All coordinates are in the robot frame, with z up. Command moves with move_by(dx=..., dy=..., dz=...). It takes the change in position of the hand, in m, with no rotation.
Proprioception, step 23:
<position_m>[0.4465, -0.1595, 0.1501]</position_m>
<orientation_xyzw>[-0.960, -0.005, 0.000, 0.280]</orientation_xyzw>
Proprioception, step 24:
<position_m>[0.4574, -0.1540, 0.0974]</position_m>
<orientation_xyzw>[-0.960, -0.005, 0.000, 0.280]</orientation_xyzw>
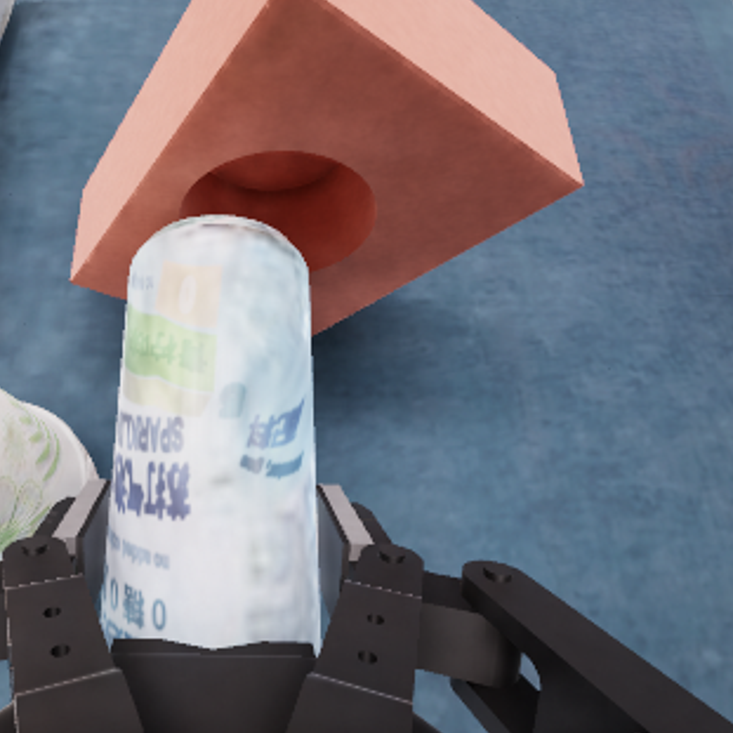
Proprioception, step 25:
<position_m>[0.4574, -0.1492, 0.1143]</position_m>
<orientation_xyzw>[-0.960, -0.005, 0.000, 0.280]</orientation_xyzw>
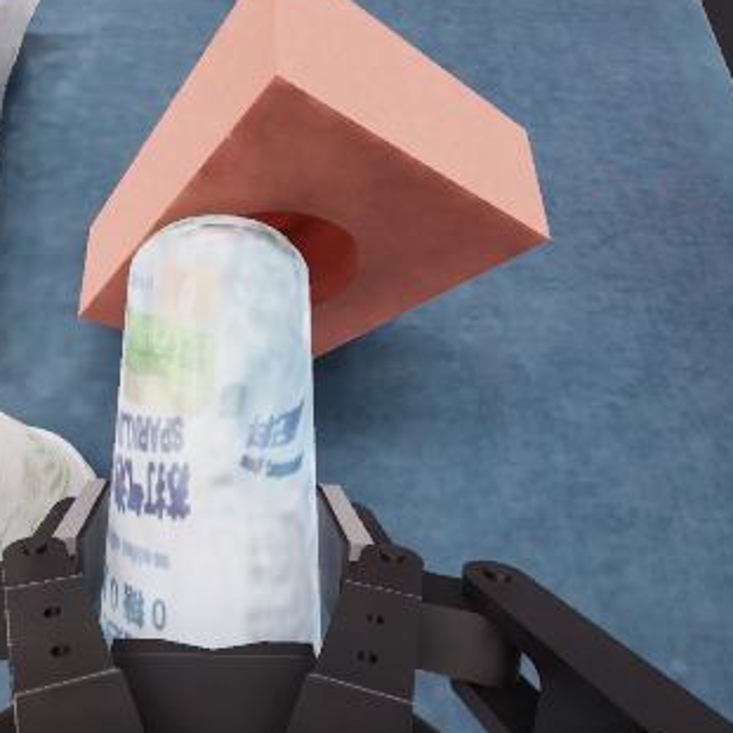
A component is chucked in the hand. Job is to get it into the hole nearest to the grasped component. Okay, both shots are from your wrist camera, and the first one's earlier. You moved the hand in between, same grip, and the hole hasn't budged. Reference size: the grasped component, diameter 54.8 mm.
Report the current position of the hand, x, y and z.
[0.4574, -0.1492, 0.1143]
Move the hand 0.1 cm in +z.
move_by(dx=0.0000, dy=0.0000, dz=0.0010)
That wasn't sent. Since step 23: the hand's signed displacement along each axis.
[0.0109, 0.0103, -0.0358]
